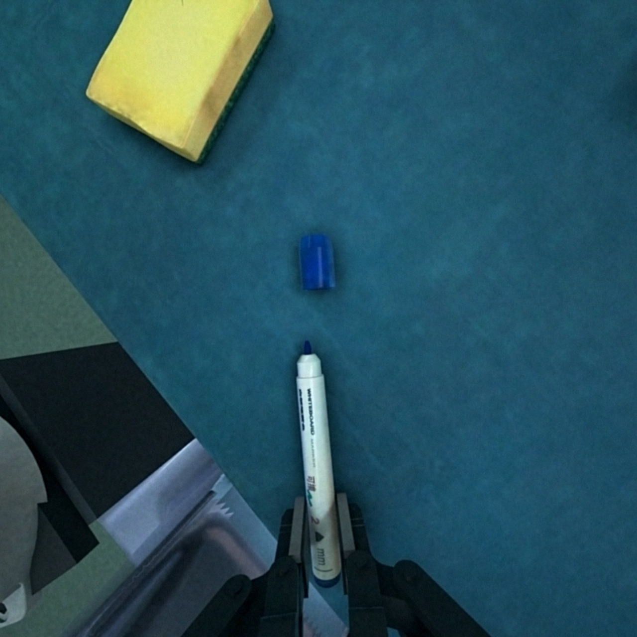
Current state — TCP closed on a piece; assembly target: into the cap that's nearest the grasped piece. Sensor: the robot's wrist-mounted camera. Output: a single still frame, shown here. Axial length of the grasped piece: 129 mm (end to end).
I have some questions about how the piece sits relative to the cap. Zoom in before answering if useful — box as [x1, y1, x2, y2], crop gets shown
[240, 270, 380, 410]
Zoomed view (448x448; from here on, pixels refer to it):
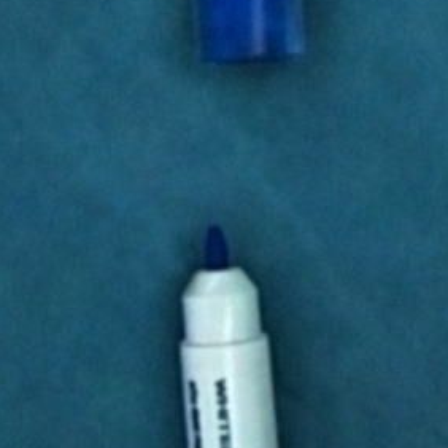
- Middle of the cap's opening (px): [251, 60]
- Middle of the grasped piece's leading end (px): [213, 225]
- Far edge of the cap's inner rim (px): [250, 62]
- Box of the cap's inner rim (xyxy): [213, 57, 290, 64]
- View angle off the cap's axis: 87°
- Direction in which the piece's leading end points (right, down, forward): [-0.09, -0.99, 0.06]
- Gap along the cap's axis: 29 mm
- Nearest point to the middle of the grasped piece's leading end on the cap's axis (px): [263, 221]
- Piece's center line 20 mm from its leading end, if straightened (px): [222, 335]
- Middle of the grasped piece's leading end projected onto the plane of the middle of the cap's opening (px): [201, 64]
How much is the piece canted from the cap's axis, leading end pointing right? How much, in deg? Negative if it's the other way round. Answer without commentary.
-1
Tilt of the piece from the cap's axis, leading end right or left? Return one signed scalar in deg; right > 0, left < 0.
-1
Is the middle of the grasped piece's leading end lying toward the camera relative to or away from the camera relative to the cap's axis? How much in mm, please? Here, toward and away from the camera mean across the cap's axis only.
Unclear from this view: somewhere between 13 mm toward and 7 mm away. A closer look or another angle would help.
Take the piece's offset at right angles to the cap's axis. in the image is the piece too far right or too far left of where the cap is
too far left
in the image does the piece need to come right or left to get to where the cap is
right
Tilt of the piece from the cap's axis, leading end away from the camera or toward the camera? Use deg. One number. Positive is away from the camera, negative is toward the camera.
6
